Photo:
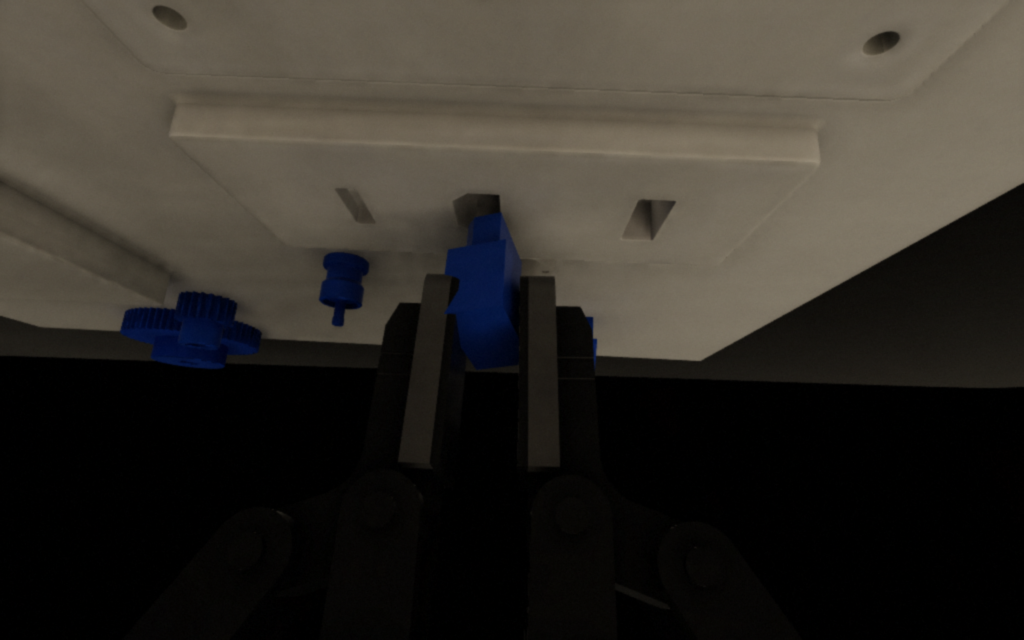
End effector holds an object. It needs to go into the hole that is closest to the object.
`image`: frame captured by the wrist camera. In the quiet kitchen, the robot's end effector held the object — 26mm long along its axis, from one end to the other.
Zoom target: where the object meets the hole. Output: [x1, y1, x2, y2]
[330, 160, 620, 450]
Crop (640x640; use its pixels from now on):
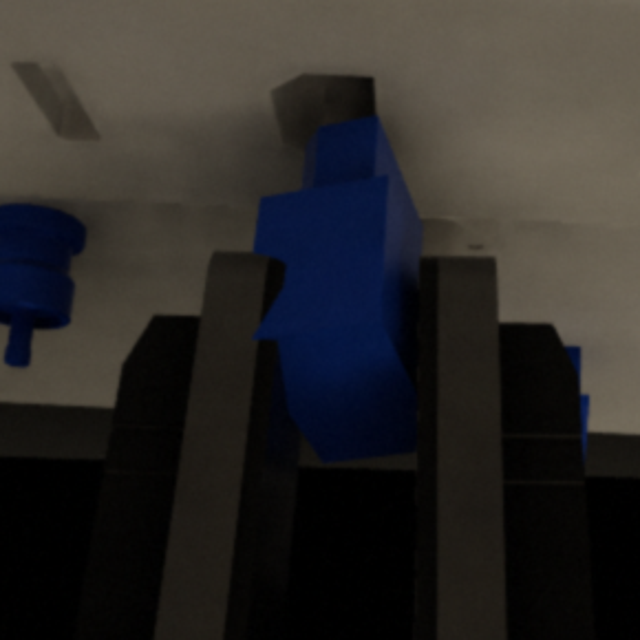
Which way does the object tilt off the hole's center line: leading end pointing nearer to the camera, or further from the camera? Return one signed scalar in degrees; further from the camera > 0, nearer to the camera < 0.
+19.7
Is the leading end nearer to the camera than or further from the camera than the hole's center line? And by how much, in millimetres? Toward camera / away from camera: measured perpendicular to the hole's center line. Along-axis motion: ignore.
1.4 mm further
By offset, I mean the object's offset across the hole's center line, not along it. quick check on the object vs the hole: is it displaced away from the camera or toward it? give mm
away from the camera, 1.4 mm
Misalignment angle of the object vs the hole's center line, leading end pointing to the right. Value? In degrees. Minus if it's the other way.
+0.4
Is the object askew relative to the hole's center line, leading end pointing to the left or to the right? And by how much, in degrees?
0.4° right
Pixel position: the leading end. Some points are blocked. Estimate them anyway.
(363, 180)
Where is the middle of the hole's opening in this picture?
(326, 121)
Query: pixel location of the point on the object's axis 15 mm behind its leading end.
(356, 297)
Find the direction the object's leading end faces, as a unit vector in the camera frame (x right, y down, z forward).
[0.03, -0.82, 0.57]
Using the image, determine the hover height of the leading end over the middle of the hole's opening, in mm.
5.5
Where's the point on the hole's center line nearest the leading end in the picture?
(322, 171)
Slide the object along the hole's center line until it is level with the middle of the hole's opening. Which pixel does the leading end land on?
(367, 131)
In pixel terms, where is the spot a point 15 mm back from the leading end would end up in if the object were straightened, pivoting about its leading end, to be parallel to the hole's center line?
(354, 322)
